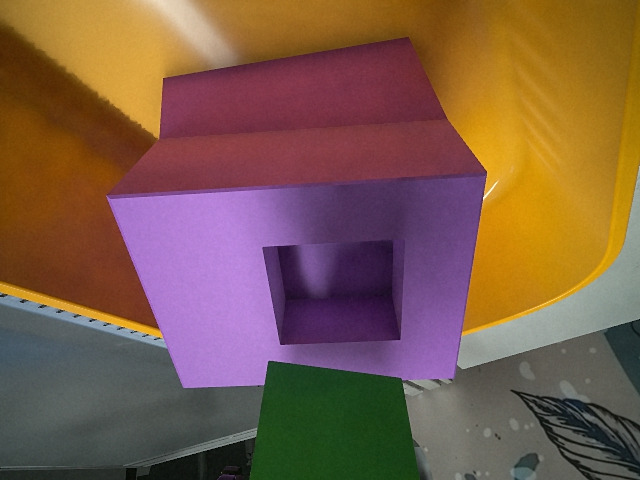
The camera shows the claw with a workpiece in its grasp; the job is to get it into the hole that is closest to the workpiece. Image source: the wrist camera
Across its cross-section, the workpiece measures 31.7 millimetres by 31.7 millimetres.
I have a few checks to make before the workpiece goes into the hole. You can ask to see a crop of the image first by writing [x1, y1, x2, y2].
[140, 90, 530, 480]
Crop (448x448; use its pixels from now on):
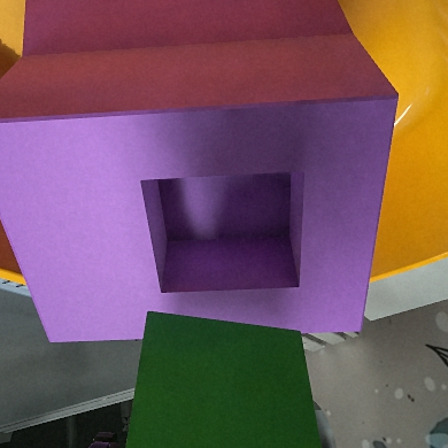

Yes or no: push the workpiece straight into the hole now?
No. Roll the workpiece 14° counterclockwise, as seen from its tail end. Move the workpiece 3 mm right and 22 mm towards the camera. Then slide it straight in.

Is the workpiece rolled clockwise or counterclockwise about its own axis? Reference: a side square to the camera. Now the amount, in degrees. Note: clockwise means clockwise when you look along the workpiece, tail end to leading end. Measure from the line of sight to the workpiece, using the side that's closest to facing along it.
Clockwise, 10°

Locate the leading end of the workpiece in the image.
(211, 368)

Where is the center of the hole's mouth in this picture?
(225, 237)

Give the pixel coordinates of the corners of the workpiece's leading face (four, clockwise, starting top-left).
(147, 310), (301, 330), (265, 417), (133, 401)

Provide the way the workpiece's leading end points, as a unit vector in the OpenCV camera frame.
[0.02, -0.54, 0.84]

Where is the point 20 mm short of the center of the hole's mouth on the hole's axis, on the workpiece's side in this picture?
(227, 307)

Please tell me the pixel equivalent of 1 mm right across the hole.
4.4

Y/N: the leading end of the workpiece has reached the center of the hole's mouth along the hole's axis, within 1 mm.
No

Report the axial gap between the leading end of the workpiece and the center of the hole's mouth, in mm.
18 mm

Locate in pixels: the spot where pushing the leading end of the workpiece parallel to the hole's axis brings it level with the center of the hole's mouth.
(212, 303)

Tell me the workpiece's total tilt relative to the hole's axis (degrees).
1°
